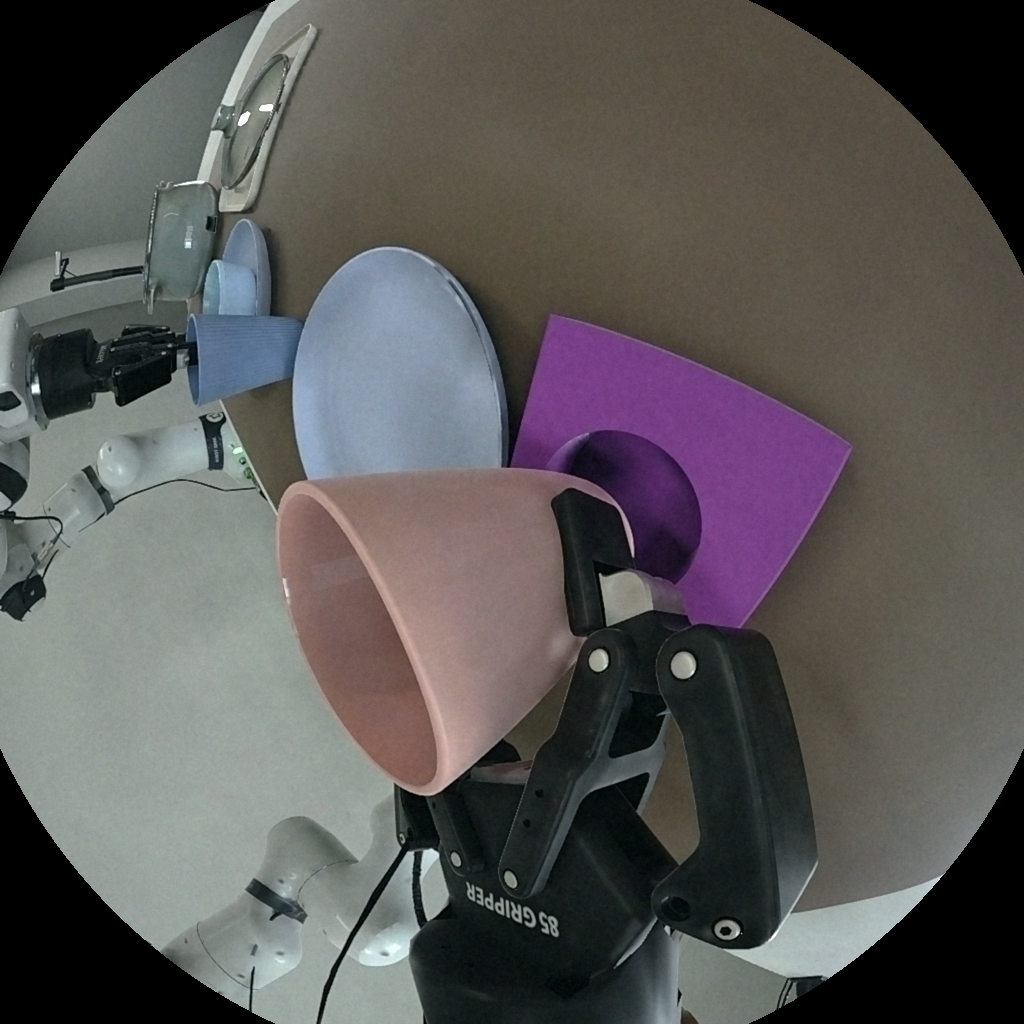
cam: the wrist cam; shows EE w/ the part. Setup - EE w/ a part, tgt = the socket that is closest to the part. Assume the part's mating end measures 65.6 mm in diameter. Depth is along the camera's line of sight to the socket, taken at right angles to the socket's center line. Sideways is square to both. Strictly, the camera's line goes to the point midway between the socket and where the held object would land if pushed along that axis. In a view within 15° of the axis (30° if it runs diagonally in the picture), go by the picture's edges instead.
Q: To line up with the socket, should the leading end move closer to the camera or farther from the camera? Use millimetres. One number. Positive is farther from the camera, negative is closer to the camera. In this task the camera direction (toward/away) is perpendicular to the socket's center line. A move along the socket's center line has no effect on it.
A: -18
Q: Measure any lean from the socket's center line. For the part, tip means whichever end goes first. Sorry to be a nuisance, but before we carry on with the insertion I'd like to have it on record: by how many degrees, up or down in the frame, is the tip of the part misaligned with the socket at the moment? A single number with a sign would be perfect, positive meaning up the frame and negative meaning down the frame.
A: -7°
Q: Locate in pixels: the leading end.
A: (573, 542)
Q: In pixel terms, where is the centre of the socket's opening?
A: (612, 520)
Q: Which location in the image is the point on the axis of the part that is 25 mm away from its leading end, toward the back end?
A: (536, 560)
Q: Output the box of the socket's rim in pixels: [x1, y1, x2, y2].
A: [536, 430, 701, 600]
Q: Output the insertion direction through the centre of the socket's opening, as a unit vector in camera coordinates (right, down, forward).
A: [0.59, -0.30, 0.75]
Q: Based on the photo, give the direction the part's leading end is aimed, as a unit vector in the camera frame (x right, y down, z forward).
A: [0.65, -0.19, 0.74]
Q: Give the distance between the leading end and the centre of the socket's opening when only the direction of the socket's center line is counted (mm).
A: 4
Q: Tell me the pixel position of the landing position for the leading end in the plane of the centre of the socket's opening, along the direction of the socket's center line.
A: (578, 539)
